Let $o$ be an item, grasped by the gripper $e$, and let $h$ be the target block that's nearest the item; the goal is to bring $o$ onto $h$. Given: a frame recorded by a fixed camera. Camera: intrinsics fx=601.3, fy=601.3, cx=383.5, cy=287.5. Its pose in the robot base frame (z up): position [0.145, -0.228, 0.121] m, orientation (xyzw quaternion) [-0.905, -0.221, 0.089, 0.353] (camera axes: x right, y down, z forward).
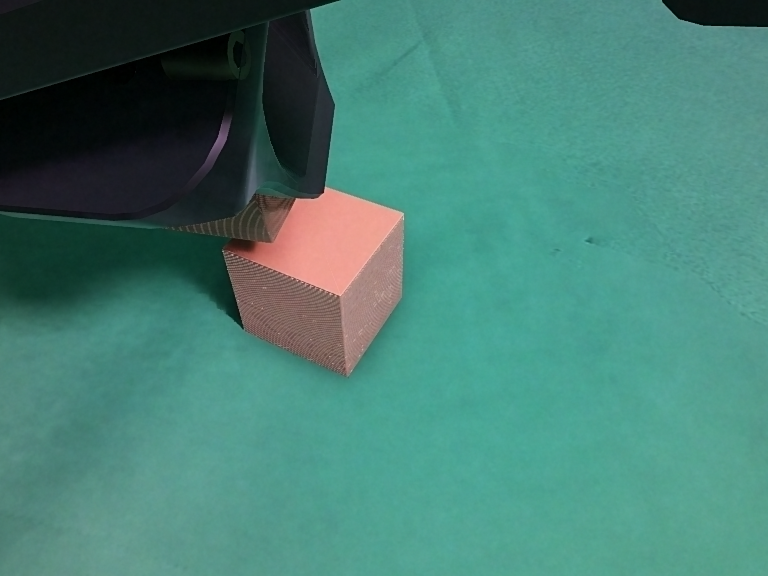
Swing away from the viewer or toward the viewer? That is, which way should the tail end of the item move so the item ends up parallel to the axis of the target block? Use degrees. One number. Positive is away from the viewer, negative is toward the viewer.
2

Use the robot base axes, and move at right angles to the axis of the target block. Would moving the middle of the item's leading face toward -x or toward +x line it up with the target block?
+x

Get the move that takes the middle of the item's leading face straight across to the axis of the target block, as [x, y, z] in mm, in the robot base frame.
[17.1, 4.4, 0.0]

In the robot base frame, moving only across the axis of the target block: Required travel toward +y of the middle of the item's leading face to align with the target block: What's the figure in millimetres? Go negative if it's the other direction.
4

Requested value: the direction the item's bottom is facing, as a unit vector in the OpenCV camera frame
[0.12, 0.62, 0.78]

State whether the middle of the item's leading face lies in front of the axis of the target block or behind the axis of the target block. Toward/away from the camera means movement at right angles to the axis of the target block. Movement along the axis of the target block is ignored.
behind

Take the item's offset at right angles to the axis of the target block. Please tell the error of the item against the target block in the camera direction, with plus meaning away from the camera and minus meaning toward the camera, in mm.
+8 mm

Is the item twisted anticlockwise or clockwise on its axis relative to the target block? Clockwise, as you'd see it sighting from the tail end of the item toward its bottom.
anticlockwise

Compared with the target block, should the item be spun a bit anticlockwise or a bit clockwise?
clockwise

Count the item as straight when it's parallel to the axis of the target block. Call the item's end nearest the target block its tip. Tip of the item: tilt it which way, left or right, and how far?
7° to the left

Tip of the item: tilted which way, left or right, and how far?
7° to the right

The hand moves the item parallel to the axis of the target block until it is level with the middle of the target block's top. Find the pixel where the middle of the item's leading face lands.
(242, 218)

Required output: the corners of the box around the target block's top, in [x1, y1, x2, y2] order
[219, 175, 405, 296]

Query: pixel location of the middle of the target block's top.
(315, 229)

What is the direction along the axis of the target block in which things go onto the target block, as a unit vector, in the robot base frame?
[0.00, 0.00, -1.00]

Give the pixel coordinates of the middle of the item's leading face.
(235, 187)
